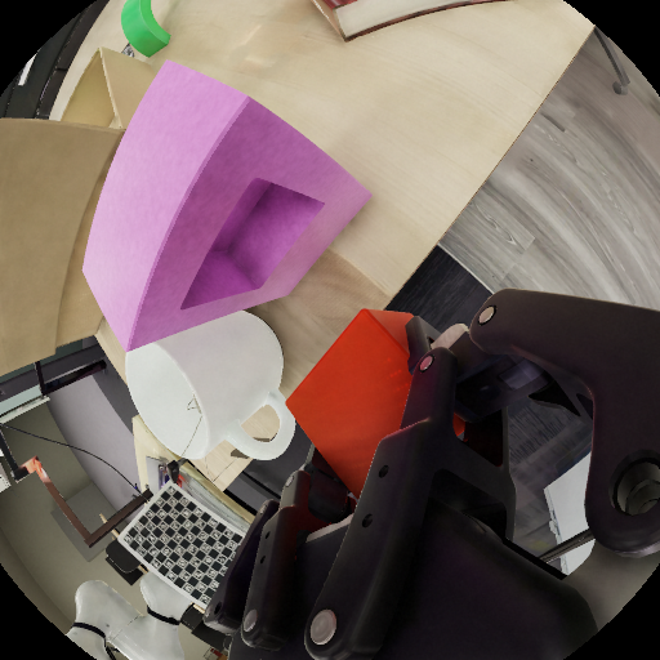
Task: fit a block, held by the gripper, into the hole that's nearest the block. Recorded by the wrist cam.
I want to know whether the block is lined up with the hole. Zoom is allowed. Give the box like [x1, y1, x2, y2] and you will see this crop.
[110, 110, 500, 500]
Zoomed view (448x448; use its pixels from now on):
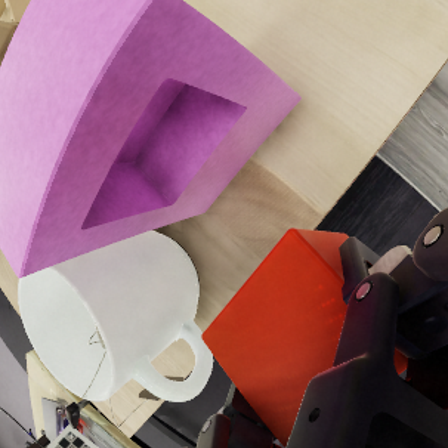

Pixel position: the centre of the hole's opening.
(169, 159)

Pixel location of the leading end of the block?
(277, 279)

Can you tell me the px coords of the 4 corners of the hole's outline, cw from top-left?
(166, 76), (248, 107), (172, 205), (78, 231)

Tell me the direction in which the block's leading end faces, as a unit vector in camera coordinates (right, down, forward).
[-0.60, -0.70, 0.39]

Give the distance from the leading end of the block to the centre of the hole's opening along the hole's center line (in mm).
55.1 mm

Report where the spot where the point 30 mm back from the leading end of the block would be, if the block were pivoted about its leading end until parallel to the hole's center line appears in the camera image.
(331, 333)

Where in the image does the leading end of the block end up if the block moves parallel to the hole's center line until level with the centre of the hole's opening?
(180, 179)

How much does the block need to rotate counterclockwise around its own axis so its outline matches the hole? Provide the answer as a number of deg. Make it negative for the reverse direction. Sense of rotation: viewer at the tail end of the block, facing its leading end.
0.9

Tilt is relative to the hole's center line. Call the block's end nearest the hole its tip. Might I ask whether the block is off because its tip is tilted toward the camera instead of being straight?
No

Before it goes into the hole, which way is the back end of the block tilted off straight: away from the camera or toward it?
The back end is tilted 19.5° toward the camera.

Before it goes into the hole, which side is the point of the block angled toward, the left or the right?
It's angled toward the right.

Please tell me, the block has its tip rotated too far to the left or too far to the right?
Too far to the right.

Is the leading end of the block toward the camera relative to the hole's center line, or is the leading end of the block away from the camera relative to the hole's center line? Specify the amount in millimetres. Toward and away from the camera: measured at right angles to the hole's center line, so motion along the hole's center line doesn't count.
away, 20.9 mm

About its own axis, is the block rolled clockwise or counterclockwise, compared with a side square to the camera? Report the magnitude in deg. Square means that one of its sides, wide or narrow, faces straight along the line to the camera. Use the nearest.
counterclockwise, 25.2 deg
